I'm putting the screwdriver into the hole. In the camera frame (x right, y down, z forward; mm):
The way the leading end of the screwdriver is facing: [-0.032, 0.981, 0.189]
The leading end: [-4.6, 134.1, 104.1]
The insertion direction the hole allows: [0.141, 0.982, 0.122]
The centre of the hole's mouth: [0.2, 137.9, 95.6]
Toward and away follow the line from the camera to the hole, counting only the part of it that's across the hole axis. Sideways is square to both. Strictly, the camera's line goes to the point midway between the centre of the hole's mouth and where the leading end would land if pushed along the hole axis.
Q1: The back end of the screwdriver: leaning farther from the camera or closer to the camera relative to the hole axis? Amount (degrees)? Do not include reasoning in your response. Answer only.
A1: 6 degrees closer
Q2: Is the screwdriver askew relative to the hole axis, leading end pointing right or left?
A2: Left
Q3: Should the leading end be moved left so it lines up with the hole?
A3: No
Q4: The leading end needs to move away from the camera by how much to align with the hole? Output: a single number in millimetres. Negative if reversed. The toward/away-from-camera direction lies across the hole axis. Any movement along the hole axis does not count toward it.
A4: -9.8
